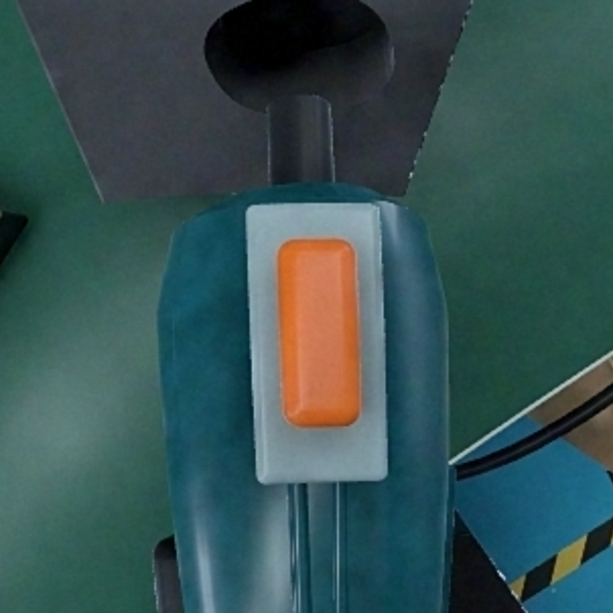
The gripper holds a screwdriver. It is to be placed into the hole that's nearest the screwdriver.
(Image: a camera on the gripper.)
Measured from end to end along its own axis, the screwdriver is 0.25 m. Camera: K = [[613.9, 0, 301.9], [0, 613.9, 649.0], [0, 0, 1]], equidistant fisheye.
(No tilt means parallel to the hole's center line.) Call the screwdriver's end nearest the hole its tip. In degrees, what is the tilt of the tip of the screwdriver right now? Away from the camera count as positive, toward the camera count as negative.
-17°
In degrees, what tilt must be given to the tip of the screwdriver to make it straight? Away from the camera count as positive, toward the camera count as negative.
+17°
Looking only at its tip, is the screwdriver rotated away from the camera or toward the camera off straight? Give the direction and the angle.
Toward the camera, 17°
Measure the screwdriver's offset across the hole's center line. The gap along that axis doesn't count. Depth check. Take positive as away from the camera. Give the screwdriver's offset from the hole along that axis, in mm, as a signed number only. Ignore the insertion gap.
+1.7
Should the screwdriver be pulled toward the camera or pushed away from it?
pulled
